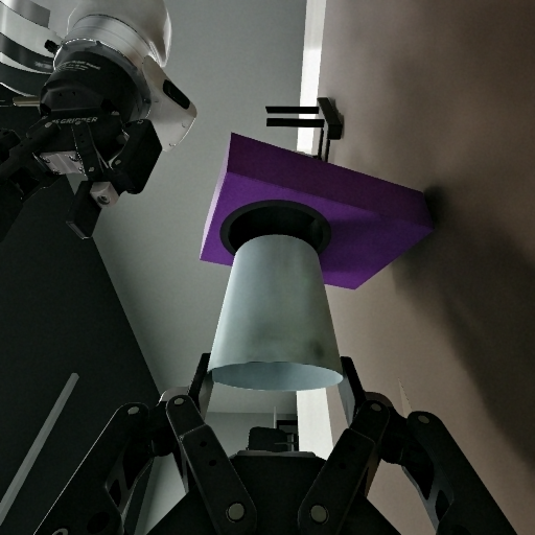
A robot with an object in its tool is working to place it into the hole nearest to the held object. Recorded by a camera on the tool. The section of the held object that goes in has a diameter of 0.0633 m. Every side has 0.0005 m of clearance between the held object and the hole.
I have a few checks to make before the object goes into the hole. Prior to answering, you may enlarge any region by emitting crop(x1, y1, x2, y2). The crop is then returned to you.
crop(140, 190, 380, 430)
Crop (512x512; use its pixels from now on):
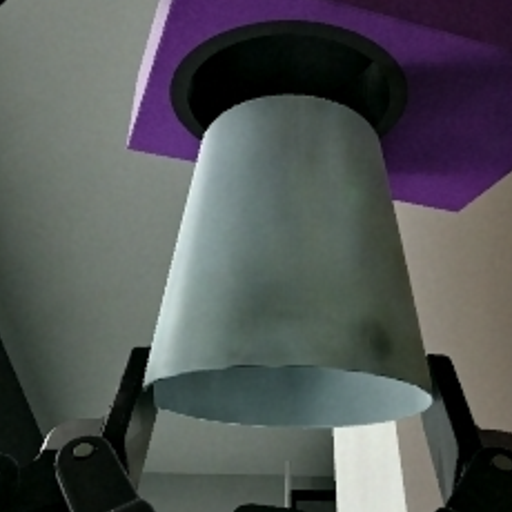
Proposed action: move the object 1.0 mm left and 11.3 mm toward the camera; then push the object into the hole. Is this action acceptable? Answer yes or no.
Yes. It's already straight, so go ahead.
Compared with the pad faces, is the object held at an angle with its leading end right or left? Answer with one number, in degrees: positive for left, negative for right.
-1
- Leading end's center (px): x=291, y=140
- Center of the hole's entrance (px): x=288, y=103
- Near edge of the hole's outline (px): x=288, y=34
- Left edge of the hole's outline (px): x=188, y=103
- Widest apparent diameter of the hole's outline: 202 px
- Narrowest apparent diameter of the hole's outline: 122 px
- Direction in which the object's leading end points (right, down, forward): [0.03, -0.85, 0.52]
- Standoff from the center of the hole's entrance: 6.8 mm
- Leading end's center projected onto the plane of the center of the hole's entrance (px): x=291, y=123
